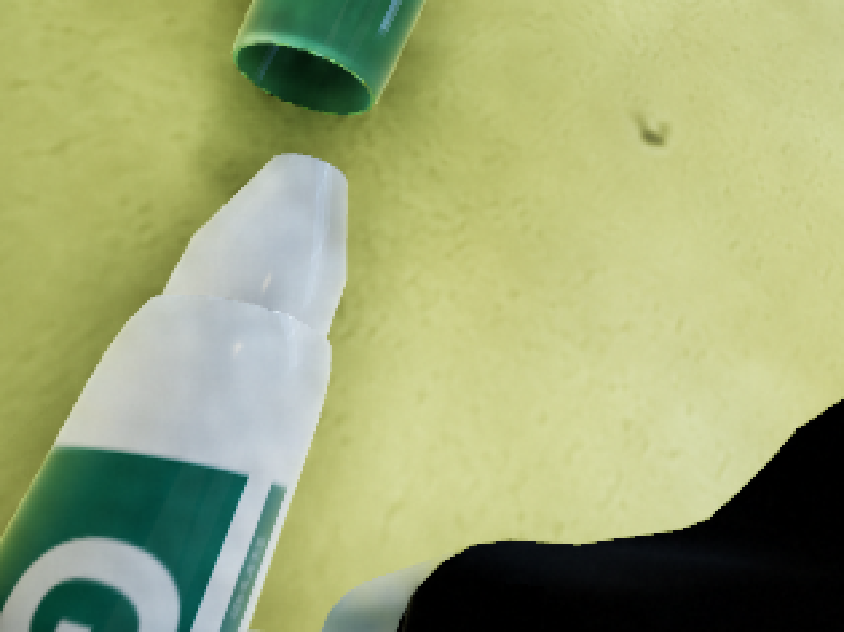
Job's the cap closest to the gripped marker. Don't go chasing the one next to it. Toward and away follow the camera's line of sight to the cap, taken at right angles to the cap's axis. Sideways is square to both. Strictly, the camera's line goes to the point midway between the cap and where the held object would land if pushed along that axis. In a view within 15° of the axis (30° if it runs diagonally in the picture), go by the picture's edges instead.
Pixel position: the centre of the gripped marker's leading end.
[309, 175]

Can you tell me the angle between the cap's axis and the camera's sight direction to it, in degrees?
66 degrees

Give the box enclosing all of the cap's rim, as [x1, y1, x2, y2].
[236, 43, 371, 113]

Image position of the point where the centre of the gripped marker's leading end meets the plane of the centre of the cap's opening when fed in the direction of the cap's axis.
[342, 94]

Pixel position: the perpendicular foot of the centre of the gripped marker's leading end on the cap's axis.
[268, 162]

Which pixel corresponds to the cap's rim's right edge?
[370, 105]

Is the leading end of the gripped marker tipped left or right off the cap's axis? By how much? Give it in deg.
Right, 1 degree

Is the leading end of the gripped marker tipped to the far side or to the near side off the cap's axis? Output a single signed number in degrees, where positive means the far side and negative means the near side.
10

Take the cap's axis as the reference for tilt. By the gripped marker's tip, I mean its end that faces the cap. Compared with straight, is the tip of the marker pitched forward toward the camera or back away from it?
The tip is pitched back away from the camera.

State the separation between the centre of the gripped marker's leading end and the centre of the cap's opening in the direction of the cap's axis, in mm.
10.0 mm

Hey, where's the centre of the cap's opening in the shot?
[305, 81]

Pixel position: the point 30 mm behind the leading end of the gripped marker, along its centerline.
[163, 506]
